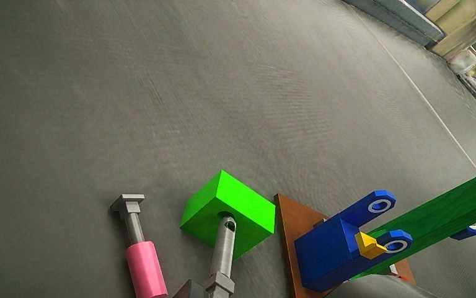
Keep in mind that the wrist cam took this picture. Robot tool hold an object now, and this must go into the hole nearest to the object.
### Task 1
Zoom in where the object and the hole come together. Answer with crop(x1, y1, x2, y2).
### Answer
crop(190, 180, 290, 280)
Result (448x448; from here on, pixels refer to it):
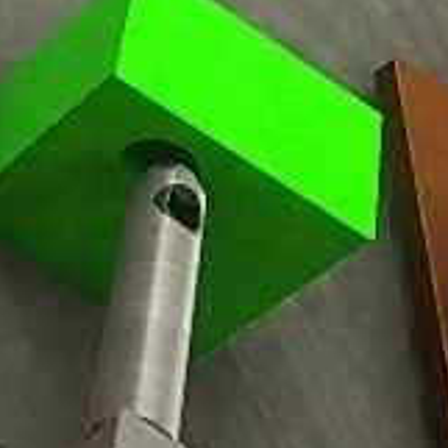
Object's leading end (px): (169, 182)
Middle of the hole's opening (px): (157, 169)
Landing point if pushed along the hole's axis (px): (171, 172)
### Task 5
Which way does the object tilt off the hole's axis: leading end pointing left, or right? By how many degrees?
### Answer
Left, 1°
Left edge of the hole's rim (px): (116, 161)
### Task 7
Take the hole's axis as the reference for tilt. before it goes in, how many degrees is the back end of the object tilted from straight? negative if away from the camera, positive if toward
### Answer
+9°
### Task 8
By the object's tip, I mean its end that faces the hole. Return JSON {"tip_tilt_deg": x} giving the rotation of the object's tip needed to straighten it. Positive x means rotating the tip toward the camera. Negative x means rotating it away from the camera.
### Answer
{"tip_tilt_deg": 9}
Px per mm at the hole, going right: 7.7
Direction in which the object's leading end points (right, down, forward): [0.07, -0.48, 0.88]
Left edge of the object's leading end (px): (138, 177)
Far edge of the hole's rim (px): (152, 197)
